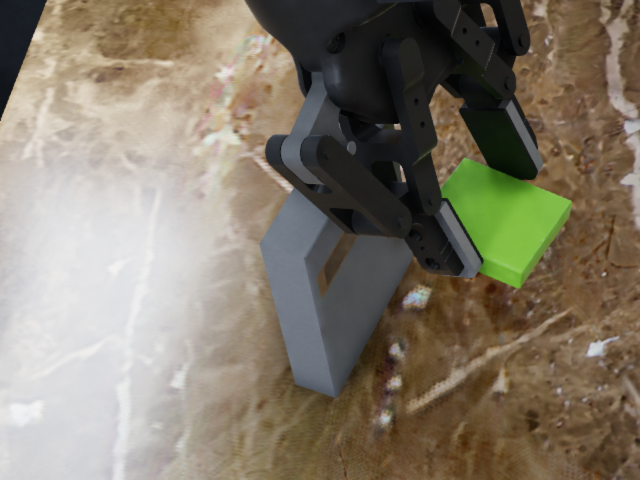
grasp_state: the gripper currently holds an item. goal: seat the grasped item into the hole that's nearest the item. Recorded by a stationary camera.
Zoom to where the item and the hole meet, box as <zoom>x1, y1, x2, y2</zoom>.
<zoom>280, 20, 630, 370</zoom>
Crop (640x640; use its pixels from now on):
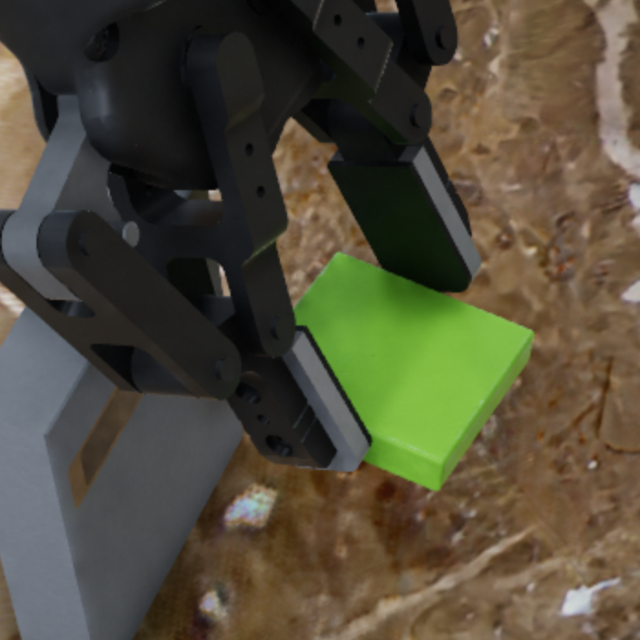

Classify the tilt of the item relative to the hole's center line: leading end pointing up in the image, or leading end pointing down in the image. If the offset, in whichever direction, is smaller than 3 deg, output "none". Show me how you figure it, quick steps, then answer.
Leading end at x=286, y=326
30 mm back along its center line: x=409, y=379
If it were straight, that would be at x=413, y=363
The difference has a component of 16.5 px down in the image
At about 4.63 px/mm, that's 16.5 / 4.63 = 3.6 mm
Its rear end leans asin(3.6 / 30) = 7° that way, so its leading end points up in the image
=> up

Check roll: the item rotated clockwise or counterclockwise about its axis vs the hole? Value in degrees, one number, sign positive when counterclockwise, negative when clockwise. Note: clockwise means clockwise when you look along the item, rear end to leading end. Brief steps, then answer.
Across its leading end, its midline runs from x=235, y=392 to x=335, y=264
Matched to the hole, that would run from x=234, y=405 to x=336, y=250
So it's rolled about 10° clockwise
=> -10

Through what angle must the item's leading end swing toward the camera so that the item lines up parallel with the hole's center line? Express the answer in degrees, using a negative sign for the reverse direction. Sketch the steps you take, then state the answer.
Leading end at x=286, y=326
30 mm back along its center line: x=409, y=379
If it were straight, that would be at x=413, y=363
The difference has a component of 1.7 px away from the camera
At about 1.23 px/mm, that's 1.7 / 1.23 = 1.4 mm
Its rear end leans asin(1.4 / 30) = 3° that way, so its leading end points toward the camera
=> -3

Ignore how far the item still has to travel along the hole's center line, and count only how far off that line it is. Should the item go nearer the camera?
Yes

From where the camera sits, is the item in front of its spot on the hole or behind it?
behind

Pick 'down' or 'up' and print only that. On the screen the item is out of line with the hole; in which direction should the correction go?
down

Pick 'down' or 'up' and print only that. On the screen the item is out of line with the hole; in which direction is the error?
up

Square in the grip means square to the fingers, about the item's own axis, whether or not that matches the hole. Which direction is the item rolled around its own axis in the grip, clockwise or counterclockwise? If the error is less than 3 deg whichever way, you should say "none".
clockwise

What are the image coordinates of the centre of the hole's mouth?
x=133, y=383

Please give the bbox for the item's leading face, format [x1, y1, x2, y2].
[233, 248, 337, 408]

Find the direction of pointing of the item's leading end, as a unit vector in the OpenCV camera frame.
[-0.87, -0.39, 0.32]

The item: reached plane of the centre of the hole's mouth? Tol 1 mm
no

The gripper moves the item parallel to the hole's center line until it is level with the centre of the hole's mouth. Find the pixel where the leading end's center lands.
x=184, y=297

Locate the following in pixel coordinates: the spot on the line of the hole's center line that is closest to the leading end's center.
x=237, y=414

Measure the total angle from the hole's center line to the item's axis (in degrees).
7 deg
